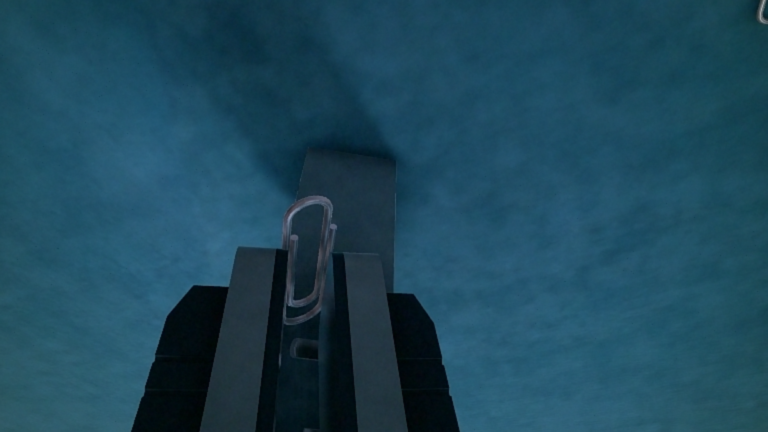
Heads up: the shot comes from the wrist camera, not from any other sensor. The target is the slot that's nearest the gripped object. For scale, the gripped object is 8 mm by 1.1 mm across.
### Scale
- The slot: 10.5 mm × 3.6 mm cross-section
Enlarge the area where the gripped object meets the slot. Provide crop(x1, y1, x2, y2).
crop(150, 160, 410, 420)
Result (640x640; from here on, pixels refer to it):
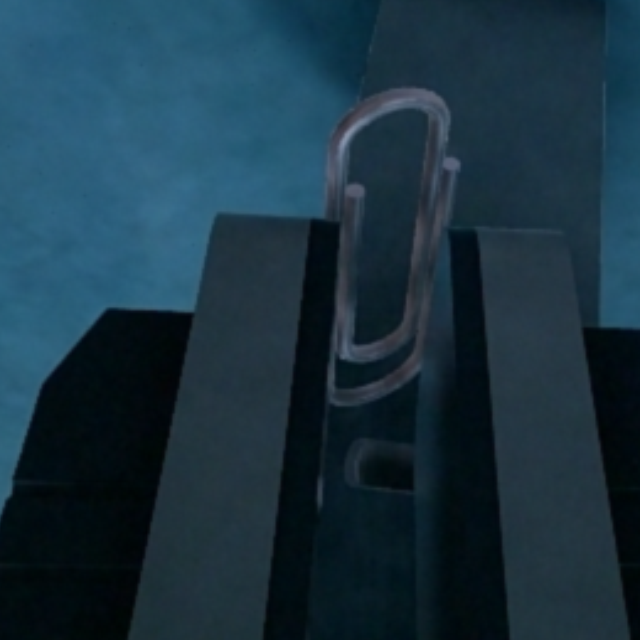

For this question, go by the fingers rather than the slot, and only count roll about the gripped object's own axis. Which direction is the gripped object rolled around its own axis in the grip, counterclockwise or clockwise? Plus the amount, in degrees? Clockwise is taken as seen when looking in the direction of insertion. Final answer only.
Counterclockwise, 25 degrees

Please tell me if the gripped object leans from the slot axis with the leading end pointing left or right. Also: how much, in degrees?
0 degrees

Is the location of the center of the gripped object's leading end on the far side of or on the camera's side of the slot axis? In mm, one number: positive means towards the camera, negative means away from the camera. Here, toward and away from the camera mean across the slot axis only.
0.3

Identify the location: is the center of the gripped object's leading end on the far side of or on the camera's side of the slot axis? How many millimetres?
Camera's side, 0.3 mm

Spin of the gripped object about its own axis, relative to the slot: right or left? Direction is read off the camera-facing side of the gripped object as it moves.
Right
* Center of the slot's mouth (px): (426, 470)
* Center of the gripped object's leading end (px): (371, 396)
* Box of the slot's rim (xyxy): [354, 442, 497, 498]
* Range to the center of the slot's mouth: 9.2 cm
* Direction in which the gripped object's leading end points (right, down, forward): [-0.17, 0.71, 0.68]
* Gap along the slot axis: 9.6 mm
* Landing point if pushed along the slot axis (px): (364, 467)
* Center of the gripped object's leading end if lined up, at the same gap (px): (438, 399)
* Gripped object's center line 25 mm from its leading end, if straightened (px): (397, 139)
